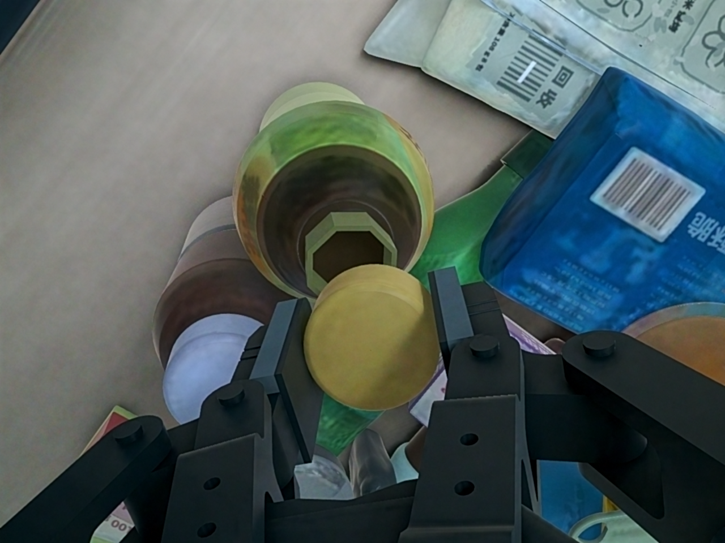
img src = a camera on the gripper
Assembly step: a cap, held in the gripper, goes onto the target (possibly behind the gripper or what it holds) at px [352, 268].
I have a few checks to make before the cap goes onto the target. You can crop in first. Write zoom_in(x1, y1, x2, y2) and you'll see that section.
zoom_in(250, 180, 510, 440)
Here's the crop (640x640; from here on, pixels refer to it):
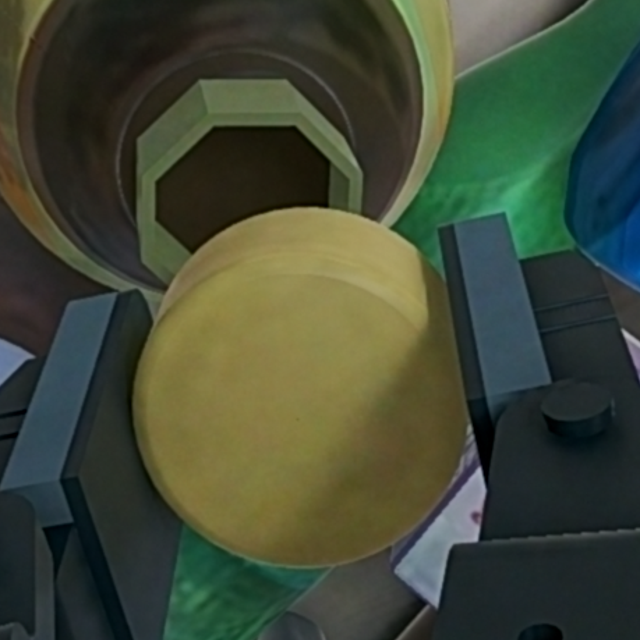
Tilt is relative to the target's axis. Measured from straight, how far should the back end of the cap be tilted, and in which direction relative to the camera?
9°, away from the camera
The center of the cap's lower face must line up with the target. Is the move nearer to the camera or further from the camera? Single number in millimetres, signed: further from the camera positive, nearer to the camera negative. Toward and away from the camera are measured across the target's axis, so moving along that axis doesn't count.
-7.7
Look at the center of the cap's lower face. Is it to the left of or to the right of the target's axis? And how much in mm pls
right, 1.6 mm
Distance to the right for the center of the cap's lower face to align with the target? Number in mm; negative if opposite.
-1.6
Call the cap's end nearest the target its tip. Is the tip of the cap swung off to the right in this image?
Yes.
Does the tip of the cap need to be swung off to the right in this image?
No.
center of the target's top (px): [252, 218]
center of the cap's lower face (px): [310, 355]
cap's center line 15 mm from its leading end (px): [300, 411]
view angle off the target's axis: 21°
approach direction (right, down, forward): [-0.12, -0.35, 0.93]
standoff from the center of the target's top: 20.5 mm
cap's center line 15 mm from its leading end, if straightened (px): [333, 427]
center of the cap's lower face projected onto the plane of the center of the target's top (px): [285, 276]
